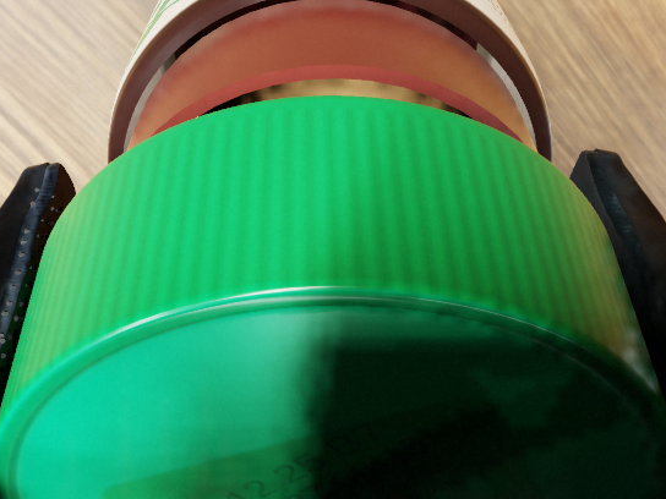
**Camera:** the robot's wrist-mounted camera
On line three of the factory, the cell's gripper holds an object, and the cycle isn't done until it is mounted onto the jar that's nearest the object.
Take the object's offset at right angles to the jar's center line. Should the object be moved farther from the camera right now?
No
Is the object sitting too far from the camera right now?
Yes
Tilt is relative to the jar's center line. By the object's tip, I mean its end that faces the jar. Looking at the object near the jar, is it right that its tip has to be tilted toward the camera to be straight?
No
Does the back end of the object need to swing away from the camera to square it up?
No
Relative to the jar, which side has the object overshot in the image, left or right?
Left
